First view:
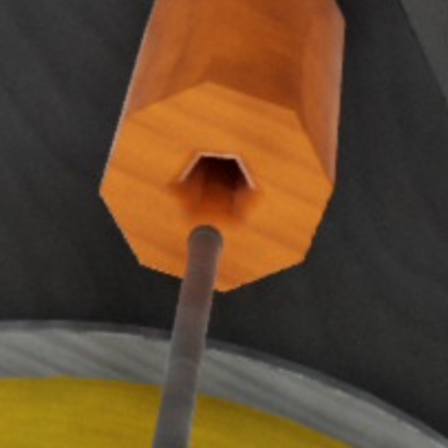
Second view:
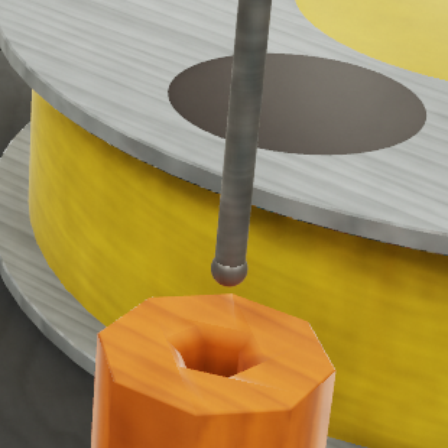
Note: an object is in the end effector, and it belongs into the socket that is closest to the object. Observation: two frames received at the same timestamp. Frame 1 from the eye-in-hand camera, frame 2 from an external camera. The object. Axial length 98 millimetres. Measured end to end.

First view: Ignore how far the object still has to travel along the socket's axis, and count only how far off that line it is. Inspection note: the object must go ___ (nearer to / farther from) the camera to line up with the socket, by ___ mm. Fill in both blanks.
Nearer to, 2 mm
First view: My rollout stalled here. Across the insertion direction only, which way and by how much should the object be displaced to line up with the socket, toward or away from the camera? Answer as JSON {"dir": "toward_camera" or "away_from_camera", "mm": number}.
{"dir": "toward_camera", "mm": 2}
